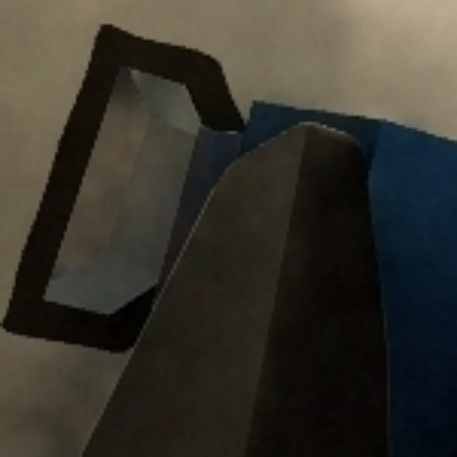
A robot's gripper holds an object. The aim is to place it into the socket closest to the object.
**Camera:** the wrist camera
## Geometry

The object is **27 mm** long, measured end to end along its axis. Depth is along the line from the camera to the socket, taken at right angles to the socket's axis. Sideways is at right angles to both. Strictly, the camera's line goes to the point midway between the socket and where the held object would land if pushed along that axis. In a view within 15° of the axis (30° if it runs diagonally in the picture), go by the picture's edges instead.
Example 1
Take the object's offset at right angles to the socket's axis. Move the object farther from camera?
No
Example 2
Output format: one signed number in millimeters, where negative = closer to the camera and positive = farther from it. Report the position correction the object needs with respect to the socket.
-2.9
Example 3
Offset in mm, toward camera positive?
-2.9 mm
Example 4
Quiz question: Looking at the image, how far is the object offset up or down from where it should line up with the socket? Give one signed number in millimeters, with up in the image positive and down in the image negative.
-0.7 mm
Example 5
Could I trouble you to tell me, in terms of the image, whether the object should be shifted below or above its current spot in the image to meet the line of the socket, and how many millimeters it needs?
Above, 0.7 mm
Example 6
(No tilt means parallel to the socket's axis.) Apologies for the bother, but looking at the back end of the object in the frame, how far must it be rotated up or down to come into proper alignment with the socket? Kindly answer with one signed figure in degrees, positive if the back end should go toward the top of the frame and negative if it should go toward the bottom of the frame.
-5°
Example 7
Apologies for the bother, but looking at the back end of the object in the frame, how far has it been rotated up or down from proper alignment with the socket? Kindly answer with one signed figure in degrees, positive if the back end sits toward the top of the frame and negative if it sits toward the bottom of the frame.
+5°
